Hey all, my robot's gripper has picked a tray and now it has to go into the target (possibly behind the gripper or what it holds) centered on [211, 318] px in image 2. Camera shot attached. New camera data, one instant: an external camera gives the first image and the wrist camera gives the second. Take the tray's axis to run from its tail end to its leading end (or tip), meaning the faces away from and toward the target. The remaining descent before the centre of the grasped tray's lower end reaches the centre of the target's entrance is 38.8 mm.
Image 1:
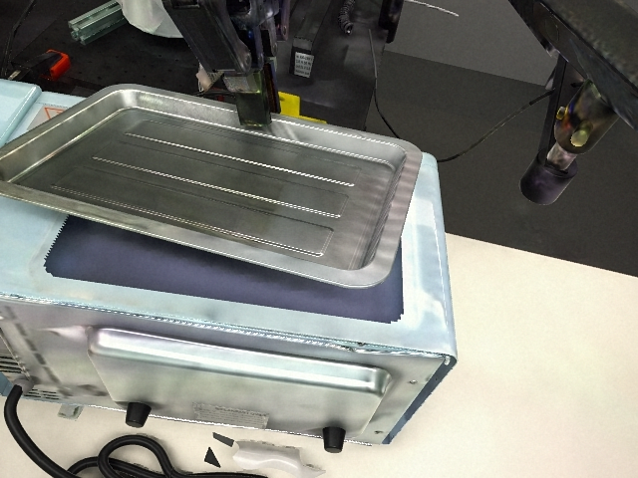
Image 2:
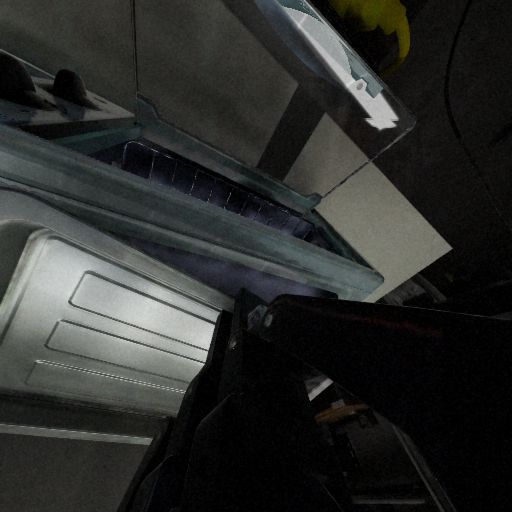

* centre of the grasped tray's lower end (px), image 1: (216, 177)
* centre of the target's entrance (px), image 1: (244, 216)
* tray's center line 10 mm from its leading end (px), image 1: (216, 162)
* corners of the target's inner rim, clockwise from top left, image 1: (116, 125), (399, 170), (403, 328), (37, 277)
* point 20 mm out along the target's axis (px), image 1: (245, 196)
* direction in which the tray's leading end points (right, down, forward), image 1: [-0.08, 0.78, 0.62]
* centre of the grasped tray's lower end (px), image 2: (184, 366)
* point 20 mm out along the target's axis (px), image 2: (210, 339)
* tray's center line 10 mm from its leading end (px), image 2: (181, 381)
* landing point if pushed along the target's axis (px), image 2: (190, 318)
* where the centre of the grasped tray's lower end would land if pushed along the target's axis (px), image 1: (218, 218)
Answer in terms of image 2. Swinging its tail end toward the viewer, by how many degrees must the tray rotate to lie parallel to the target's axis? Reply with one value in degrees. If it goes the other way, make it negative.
-14
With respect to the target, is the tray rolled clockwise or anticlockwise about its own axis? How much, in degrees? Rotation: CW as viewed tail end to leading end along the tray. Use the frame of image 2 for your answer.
13° clockwise
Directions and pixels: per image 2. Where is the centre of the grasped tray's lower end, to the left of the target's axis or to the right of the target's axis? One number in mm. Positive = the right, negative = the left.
-17.5
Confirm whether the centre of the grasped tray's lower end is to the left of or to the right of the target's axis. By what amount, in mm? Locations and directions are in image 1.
17.4 mm left
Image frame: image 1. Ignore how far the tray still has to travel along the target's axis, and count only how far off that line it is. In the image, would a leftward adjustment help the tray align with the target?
No
